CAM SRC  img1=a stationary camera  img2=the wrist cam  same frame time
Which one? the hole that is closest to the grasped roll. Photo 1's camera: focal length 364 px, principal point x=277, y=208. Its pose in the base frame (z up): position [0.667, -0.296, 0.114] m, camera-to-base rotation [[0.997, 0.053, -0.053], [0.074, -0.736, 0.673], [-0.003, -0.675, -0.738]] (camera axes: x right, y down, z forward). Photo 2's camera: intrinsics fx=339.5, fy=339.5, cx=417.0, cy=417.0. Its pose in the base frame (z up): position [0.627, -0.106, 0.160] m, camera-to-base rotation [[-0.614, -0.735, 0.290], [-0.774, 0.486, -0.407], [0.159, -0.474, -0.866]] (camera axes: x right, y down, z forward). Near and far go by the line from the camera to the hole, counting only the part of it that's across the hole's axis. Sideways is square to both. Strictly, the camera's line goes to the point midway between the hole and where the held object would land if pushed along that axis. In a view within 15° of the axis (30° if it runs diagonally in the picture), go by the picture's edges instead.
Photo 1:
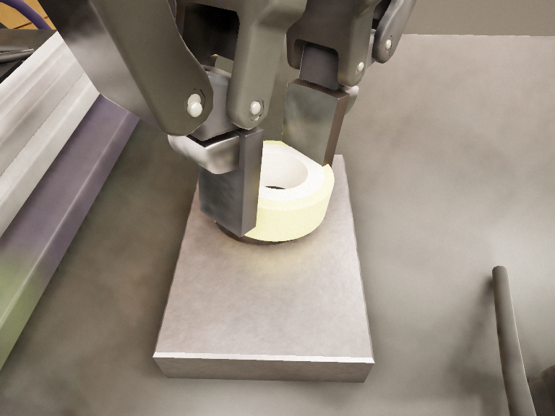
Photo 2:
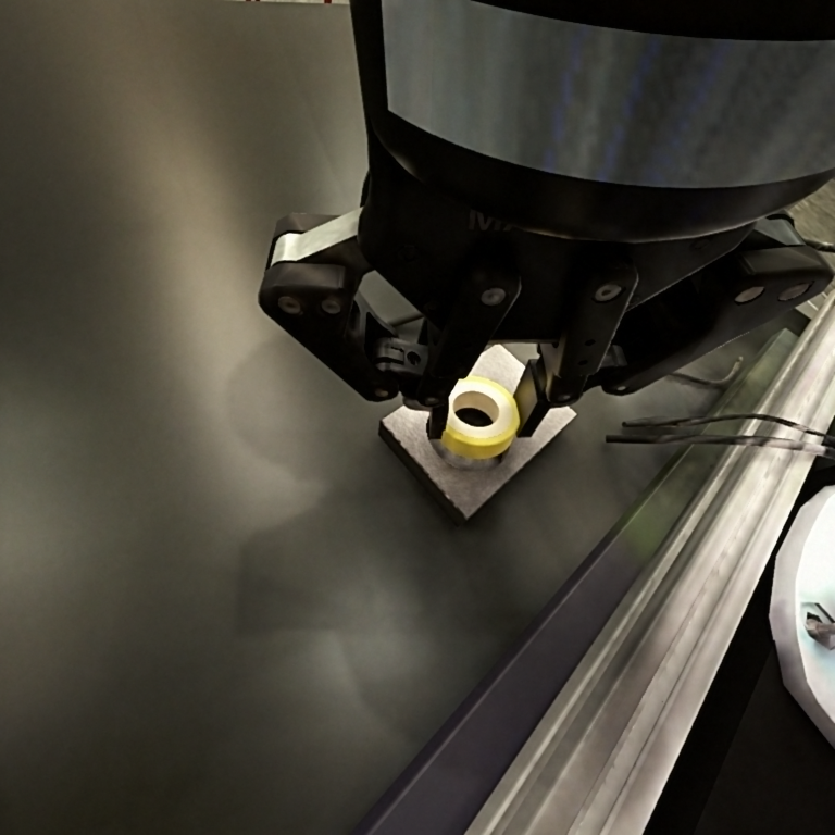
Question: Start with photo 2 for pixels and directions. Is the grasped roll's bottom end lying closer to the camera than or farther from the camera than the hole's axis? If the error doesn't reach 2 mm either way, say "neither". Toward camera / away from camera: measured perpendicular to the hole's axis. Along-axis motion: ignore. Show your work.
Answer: Photo 2: bottom at x=471, y=424, hole at x=468, y=433
Photo 1: bottom at x=272, y=203, hole at x=267, y=203
Let g be the gap along the axis, d the offset away from photo 2's camera, and s the offset to the right in photo 2
s ≈ -1.0 mm
In photo 2 it looks 4.8 mm out along the axis: 0.52 g + 0.85 d = 4.8
In photo 1 it looks -0.2 mm out along the axis: 0.69 g - 0.71 d - 0.15 s = -0.2
Solving: g = 3.3 mm, d = 3.7 mm
So: farther
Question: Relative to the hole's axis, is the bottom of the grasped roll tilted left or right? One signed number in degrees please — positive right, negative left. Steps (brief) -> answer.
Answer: Bottom at x=471, y=424
10 mm back along its center line: x=475, y=414
If it were straight, that would be at x=477, y=415
The difference has a component of 3.0 px left
At about 2.04 px/mm, that's 3.0 / 2.04 = 1.5 mm
Its tail end leans asin(1.5 / 10) = 9° that way, so its bottom points right
So: +9
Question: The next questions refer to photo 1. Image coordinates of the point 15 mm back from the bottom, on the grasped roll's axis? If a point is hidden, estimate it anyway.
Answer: x=277, y=173
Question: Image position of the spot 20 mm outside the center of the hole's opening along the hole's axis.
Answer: x=266, y=165
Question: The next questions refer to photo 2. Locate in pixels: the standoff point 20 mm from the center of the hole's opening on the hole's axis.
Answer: x=480, y=414
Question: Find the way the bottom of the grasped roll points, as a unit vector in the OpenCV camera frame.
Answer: [-0.02, 0.53, 0.85]
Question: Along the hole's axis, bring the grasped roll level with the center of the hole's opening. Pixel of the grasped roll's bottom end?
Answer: x=470, y=427
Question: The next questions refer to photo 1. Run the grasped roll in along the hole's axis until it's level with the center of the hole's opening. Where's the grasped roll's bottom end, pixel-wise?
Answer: x=272, y=209
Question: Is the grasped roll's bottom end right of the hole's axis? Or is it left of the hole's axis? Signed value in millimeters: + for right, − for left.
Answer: +1.7
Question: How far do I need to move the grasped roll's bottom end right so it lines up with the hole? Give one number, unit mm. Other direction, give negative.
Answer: -1.7
